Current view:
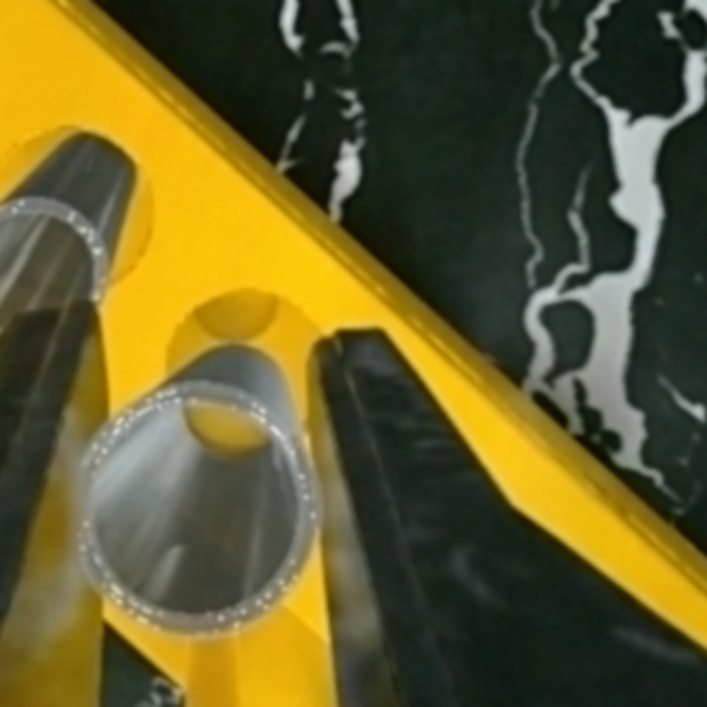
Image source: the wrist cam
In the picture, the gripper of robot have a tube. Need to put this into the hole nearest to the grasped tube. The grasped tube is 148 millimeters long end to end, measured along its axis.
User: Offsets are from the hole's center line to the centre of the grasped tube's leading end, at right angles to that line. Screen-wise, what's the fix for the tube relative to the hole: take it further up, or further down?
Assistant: Take it further up on the screen.
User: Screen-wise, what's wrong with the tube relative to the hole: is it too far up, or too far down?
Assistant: It's too far down on the screen.
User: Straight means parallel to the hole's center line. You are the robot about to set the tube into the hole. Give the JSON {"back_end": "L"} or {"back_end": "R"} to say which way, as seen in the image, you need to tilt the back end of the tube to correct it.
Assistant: {"back_end": "R"}
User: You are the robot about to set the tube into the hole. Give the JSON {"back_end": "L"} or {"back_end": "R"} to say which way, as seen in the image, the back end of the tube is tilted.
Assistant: {"back_end": "L"}
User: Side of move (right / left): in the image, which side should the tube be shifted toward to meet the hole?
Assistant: Right
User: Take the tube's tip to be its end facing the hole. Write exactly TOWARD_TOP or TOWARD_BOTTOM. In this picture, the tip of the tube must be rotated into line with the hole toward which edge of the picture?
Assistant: TOWARD_TOP
